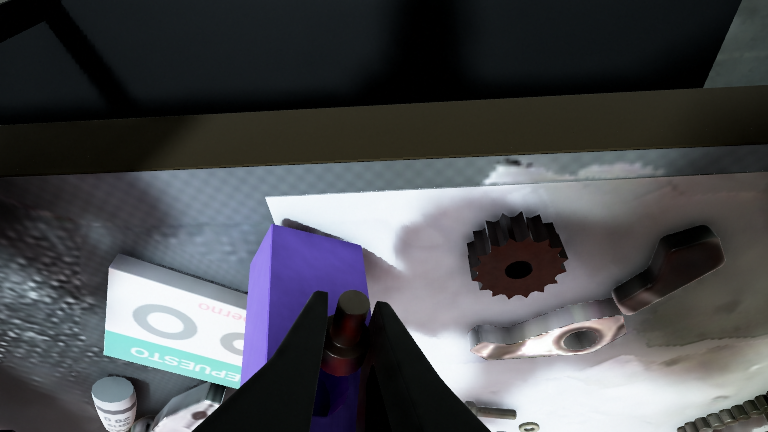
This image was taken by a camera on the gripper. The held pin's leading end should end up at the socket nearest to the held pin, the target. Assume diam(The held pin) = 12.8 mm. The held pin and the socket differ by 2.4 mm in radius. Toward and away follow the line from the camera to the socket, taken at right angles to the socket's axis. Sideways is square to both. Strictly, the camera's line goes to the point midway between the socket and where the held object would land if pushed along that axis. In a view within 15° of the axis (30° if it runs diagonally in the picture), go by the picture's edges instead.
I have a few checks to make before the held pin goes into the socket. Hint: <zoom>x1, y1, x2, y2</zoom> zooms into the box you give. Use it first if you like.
<zoom>230, 242, 420, 432</zoom>
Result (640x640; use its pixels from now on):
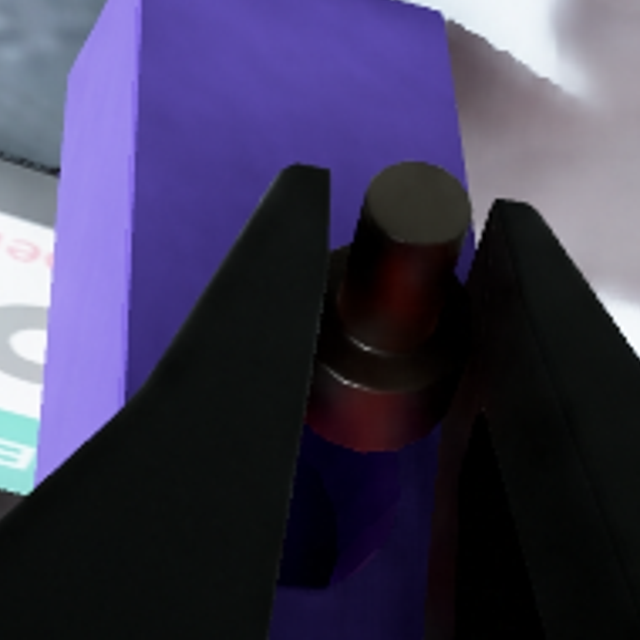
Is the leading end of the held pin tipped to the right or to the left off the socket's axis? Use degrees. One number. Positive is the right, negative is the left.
+15
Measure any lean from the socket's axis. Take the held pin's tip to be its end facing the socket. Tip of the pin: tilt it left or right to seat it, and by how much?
Left by 15°
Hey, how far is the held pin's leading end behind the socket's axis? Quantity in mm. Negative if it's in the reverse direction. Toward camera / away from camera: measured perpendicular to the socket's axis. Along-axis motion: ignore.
+1.5
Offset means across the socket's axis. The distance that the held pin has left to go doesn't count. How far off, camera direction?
1.5 mm too far from the camera.
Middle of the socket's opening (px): (296, 469)
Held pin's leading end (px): (368, 373)
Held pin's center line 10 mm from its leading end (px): (393, 290)
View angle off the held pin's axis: 34 degrees
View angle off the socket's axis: 32 degrees
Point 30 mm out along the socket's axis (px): (478, 278)
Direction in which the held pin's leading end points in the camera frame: [-0.23, 0.77, 0.60]
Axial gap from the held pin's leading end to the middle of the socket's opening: 12.7 mm
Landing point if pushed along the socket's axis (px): (299, 447)
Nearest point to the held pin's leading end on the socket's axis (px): (365, 396)
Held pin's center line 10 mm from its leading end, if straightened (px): (430, 307)
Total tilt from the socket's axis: 16 degrees
